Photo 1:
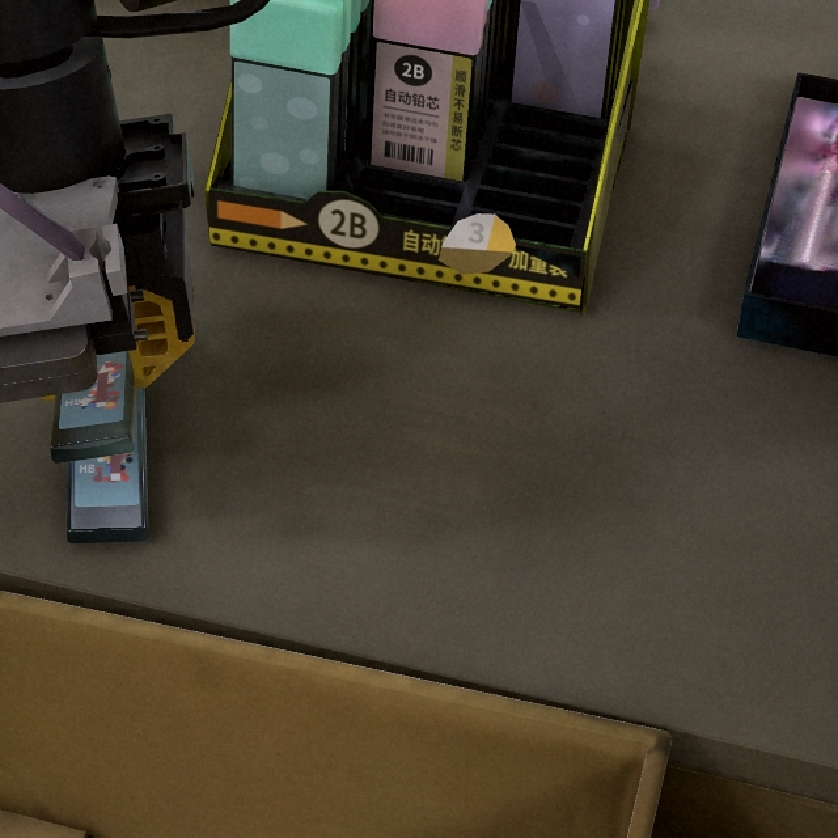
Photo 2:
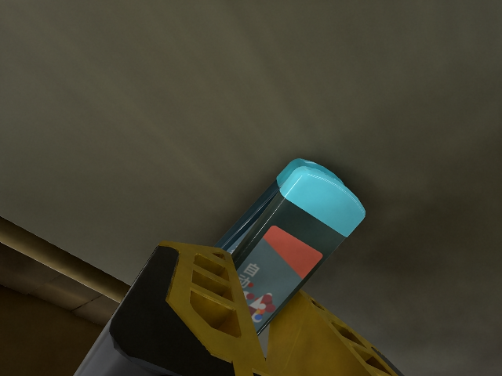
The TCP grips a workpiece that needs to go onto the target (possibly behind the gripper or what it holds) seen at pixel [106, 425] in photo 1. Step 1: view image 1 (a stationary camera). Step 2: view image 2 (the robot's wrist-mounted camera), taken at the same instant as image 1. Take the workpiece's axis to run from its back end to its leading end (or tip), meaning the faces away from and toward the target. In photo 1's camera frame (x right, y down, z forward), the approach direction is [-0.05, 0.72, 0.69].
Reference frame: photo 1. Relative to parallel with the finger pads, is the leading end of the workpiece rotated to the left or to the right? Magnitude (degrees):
Hard to tell from this view: probably between 10° left and 19° right. I'd look again from closer, or from another side.
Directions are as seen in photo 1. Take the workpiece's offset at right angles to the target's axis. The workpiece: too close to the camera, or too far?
Too far
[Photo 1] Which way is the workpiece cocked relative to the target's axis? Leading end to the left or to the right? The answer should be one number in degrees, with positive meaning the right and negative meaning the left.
8
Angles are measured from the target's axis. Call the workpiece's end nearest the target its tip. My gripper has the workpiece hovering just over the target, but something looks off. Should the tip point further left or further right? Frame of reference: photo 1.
Further left.
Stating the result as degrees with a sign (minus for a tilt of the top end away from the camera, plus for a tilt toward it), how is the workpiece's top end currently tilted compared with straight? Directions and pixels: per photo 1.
-16°
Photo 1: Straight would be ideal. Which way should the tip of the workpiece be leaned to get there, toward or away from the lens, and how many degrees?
Away from the lens, 16°
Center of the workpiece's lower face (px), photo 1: (98, 389)
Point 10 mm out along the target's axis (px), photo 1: (105, 406)
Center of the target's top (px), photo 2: (248, 258)
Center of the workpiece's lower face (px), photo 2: (248, 285)
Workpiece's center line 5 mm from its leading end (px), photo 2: (249, 293)
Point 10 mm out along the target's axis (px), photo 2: (248, 277)
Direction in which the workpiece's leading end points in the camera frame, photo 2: [-0.07, -0.33, 0.94]
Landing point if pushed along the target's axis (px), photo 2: (247, 253)
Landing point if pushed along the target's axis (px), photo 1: (99, 419)
